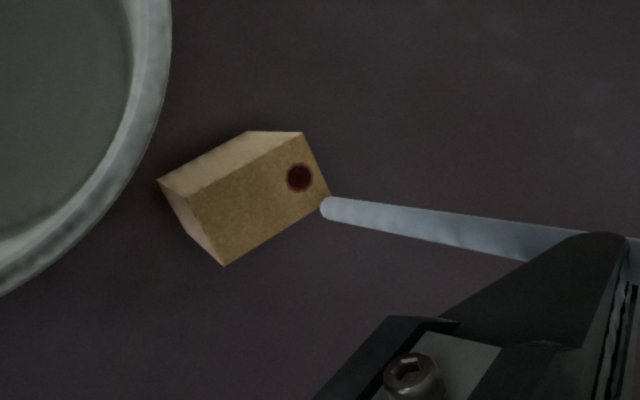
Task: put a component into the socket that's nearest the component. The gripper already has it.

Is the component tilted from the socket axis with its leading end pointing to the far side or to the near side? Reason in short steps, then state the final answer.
If it were straight, the component would be seen about 28° from end-on
It's seen about 32° from end-on
Its tail end leans 32 - 28 = 4° to the far side, so its leading end points to the near side
So: Near side
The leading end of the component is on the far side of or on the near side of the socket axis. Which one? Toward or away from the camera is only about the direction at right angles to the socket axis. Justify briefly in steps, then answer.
Leading end at (328, 207), socket at (299, 177)
Gap along the axis ≈ 0.9 mm
Pushed straight in, it lands at (327, 207)
Its miss has a component of 34.3 px to the far side
Scale that way ≈ 3.3 px/mm
Offset = 34.3 / 3.3 = 10.4 mm
So: Far side
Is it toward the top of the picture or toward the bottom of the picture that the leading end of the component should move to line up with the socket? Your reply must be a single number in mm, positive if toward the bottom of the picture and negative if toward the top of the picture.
-5.8
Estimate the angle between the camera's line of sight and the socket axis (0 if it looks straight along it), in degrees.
24
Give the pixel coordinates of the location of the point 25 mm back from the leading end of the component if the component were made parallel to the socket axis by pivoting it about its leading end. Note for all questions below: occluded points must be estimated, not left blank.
(375, 222)
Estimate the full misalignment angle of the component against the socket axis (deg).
6
